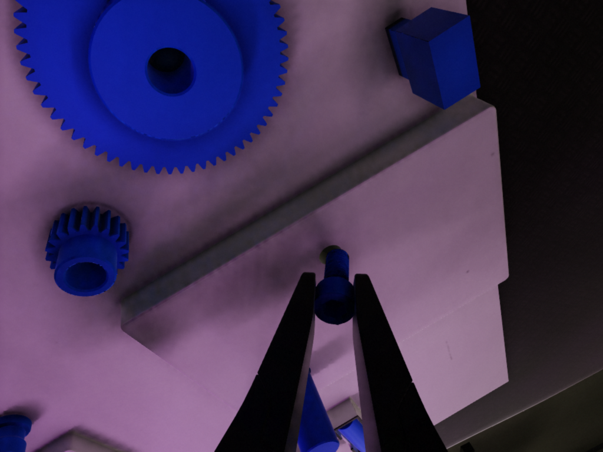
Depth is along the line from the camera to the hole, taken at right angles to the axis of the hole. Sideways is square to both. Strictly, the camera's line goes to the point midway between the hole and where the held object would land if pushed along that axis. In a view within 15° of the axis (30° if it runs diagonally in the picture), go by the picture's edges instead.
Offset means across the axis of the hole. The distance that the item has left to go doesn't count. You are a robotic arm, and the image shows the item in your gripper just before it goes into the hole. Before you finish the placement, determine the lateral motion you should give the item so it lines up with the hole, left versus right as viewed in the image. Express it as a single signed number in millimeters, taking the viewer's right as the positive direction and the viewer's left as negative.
-1.7 mm
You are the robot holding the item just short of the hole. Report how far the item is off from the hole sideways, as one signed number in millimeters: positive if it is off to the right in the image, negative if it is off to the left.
+1.7 mm
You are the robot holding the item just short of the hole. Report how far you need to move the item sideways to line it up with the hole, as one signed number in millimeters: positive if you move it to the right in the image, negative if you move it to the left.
-1.7 mm
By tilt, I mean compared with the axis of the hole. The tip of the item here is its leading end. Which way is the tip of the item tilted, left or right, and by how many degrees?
Right, 20.5 degrees
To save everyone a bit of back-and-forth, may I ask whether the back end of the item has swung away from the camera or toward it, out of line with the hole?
Toward
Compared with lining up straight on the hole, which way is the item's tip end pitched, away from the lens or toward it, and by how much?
Away from the lens, 19.0°
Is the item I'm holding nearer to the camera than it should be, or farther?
It's nearer than it should be.
